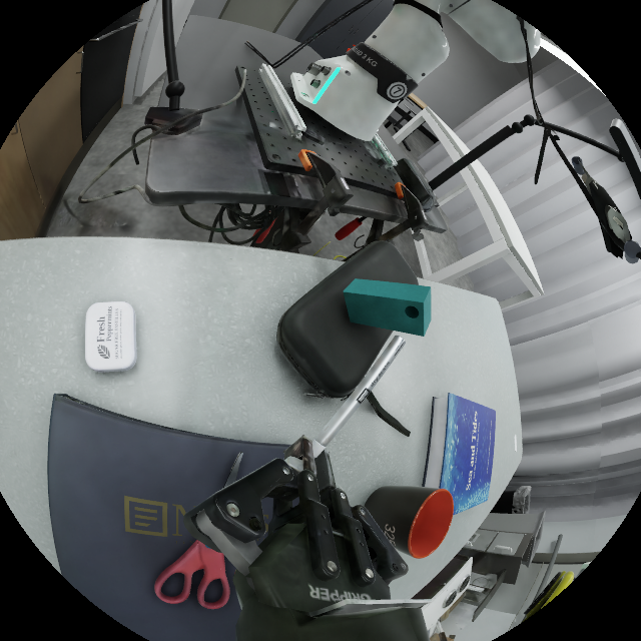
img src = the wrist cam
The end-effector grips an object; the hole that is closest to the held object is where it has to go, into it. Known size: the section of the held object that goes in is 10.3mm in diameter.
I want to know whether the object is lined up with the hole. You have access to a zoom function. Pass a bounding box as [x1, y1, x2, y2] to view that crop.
[330, 280, 440, 390]
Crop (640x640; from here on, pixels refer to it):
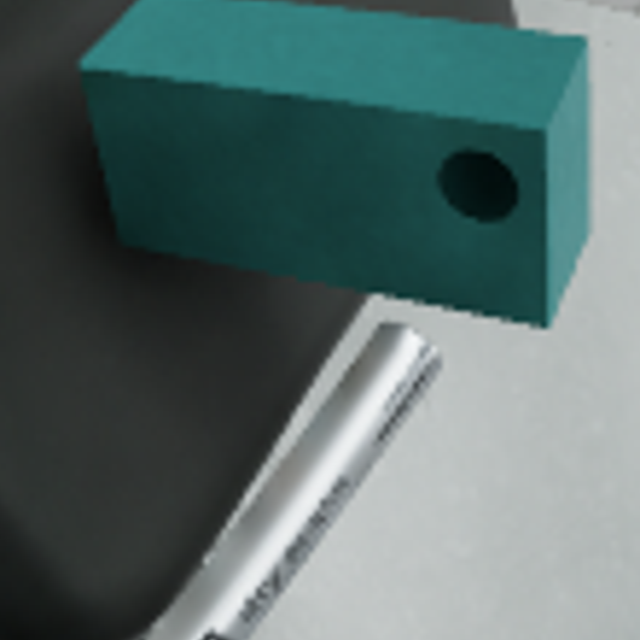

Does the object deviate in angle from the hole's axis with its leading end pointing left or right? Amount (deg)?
6° right

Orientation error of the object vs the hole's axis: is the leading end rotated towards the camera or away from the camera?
Towards

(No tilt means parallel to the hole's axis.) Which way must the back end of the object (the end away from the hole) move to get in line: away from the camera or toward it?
Toward it

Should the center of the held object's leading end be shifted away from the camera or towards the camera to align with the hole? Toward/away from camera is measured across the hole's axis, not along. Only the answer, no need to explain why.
Towards
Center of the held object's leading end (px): (412, 342)
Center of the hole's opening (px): (478, 186)
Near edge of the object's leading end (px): (418, 329)
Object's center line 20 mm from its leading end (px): (328, 462)
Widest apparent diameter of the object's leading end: 76 px
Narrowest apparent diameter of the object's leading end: 27 px
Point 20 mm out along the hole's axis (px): (431, 273)
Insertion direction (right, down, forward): [0.56, -0.59, 0.58]
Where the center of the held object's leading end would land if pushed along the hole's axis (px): (472, 229)
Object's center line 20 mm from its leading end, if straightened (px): (355, 446)
